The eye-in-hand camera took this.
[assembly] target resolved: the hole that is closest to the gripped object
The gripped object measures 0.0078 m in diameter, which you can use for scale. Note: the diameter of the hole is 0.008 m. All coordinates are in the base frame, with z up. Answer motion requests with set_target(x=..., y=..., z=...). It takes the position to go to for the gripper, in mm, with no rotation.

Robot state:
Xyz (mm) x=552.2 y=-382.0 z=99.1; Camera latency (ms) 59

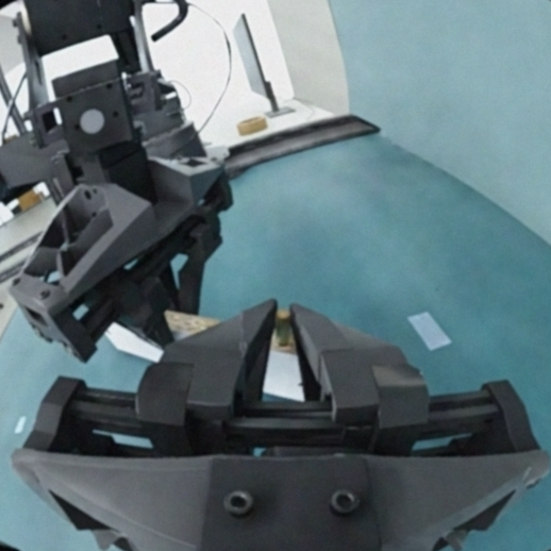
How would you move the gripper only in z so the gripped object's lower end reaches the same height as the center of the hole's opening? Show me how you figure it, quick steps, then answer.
Now at x=552.2 y=-382.0 z=99.1
Move by x=0.0 y=0.0 z=-4.2
x: 552.2 + 0.0 = 552.2
y: -382.0 + 0.0 = -382.0
z: 99.1 - 4.2 = 94.9
So: set_target(x=552.2, y=-382.0, z=94.9)
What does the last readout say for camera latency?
59 ms
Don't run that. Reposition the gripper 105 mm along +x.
set_target(x=657.2, y=-382.0, z=99.1)
